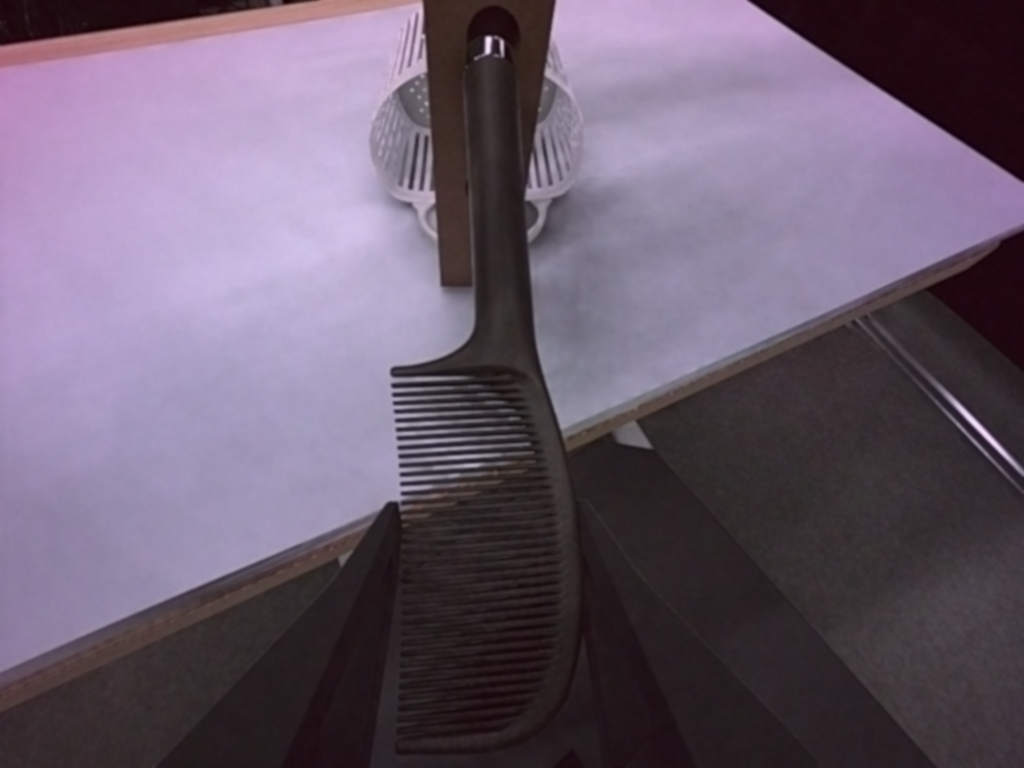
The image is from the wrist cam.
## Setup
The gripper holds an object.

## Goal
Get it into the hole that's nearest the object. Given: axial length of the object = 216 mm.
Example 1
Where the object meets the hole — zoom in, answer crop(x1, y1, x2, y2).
crop(360, 0, 680, 320)
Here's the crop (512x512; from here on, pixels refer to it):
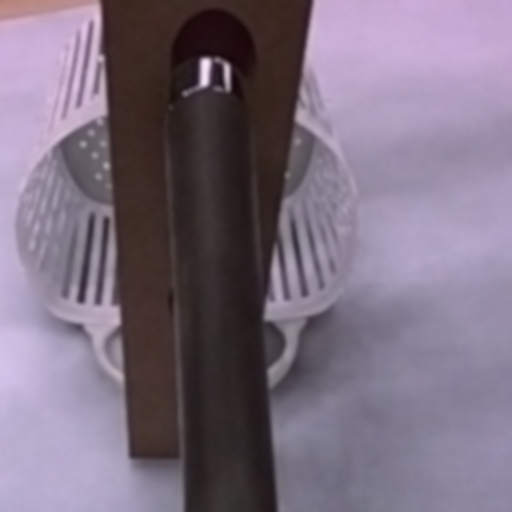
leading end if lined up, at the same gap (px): (217, 96)
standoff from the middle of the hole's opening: 0.0137 m
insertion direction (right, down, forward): [-0.07, -0.89, 0.46]
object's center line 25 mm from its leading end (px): (212, 191)
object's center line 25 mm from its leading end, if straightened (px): (212, 159)
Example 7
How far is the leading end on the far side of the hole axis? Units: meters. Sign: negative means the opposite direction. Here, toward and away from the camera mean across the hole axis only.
-0.0006
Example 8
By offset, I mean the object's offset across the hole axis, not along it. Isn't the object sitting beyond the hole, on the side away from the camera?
No
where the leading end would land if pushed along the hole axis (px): (203, 62)
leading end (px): (206, 94)
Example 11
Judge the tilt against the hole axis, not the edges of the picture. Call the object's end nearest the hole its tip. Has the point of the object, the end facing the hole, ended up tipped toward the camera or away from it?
Toward the camera
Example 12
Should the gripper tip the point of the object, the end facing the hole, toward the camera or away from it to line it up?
Away from it
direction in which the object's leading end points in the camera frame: [-0.06, -0.98, 0.19]
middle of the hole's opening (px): (214, 64)
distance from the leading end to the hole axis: 0.0024 m
